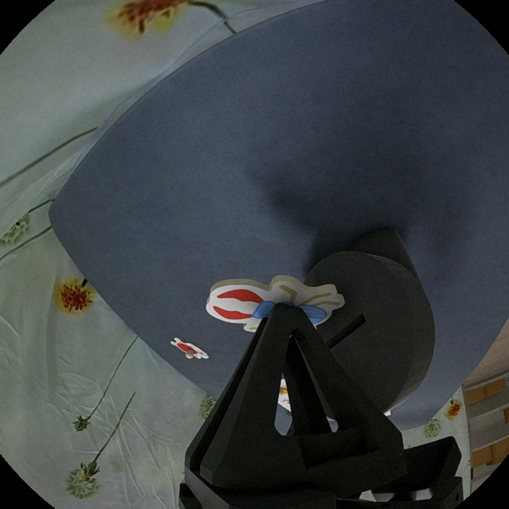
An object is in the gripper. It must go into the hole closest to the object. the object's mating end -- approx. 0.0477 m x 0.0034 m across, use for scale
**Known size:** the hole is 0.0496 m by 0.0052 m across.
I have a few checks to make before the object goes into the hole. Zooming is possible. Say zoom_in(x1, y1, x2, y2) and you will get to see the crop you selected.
zoom_in(150, 150, 400, 400)
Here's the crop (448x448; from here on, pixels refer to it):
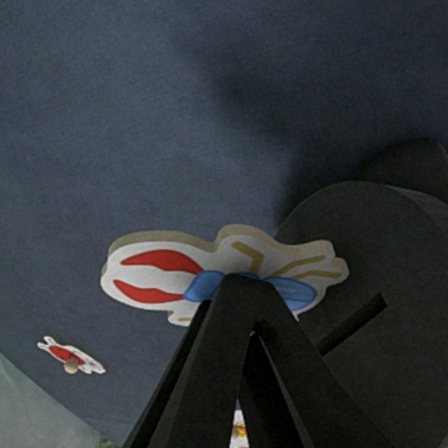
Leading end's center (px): (318, 298)
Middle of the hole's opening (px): (332, 340)
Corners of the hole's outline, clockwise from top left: (289, 363), (379, 290), (387, 306), (293, 376)
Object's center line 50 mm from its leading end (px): (165, 275)
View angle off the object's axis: 53°
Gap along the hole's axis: 4.5 mm
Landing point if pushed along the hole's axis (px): (328, 297)
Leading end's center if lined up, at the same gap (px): (322, 341)
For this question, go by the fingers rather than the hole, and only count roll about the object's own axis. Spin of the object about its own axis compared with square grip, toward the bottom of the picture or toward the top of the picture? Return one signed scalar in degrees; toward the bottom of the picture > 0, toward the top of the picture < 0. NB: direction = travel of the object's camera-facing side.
0
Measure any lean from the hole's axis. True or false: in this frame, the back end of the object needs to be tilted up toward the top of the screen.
False
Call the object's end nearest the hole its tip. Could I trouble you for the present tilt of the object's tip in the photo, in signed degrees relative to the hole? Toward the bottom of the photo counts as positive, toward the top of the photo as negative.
+8°
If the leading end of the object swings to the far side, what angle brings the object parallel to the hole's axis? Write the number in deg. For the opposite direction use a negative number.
3
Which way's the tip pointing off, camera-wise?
Toward the camera.
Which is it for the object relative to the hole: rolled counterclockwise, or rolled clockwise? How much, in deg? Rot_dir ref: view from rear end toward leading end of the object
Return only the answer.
Clockwise, 1°
